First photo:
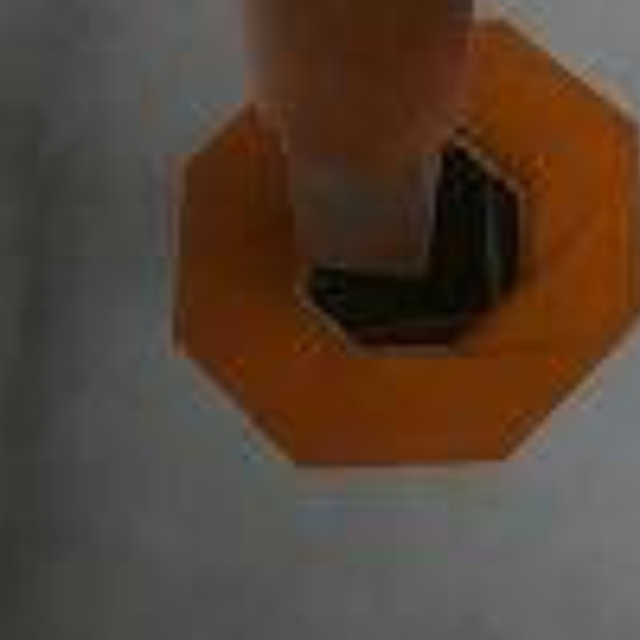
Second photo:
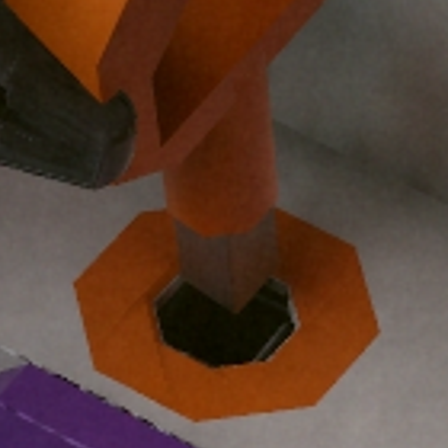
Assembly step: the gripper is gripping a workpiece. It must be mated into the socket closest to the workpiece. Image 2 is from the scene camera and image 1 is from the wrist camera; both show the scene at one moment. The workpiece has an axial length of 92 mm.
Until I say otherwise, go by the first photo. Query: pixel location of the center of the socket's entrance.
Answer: x=405, y=238
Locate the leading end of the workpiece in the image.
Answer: x=371, y=233
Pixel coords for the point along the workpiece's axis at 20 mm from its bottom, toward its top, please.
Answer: x=363, y=94
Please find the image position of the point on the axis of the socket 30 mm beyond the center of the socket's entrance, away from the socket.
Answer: x=254, y=60
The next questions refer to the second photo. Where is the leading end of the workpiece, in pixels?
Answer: x=232, y=282
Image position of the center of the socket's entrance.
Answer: x=226, y=307
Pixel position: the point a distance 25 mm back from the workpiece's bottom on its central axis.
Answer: x=219, y=173
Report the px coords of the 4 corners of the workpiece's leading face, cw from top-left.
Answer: x=227, y=244, x=275, y=277, x=236, y=321, x=188, y=288
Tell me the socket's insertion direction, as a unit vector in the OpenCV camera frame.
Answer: [-0.04, 0.66, 0.75]
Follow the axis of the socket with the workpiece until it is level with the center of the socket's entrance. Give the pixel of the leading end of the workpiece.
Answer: x=231, y=297
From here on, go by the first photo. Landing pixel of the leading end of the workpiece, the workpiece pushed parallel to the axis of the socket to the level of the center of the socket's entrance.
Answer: x=382, y=245
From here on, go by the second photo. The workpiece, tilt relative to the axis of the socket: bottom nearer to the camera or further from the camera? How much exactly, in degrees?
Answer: 15° further
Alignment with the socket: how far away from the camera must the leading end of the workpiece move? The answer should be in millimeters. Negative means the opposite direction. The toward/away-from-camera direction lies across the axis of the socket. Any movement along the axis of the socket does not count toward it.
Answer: -2
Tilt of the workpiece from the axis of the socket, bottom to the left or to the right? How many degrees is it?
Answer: 4° right
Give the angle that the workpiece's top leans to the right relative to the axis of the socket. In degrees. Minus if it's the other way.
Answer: -4
